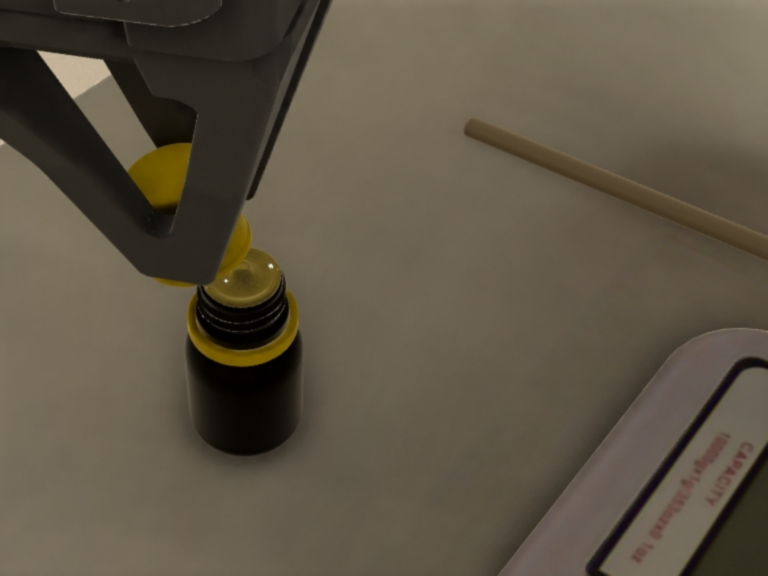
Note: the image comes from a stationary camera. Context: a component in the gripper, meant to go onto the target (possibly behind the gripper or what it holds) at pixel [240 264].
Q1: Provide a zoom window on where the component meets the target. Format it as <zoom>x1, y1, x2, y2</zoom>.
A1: <zoom>90, 110, 290, 310</zoom>
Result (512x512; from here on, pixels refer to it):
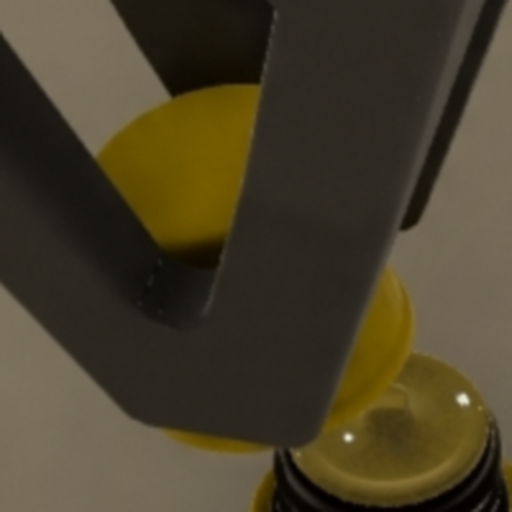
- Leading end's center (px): (276, 352)
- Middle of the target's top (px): (386, 396)
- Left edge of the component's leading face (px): (136, 383)
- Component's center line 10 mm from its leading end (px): (239, 255)
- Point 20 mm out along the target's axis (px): (379, 212)
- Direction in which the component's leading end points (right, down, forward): [0.18, 0.70, 0.69]
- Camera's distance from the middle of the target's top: 26.5 cm
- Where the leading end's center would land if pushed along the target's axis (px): (278, 388)
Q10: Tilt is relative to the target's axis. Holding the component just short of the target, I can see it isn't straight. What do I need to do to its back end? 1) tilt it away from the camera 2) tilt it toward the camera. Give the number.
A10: 2
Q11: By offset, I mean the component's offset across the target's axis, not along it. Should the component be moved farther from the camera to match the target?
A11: No
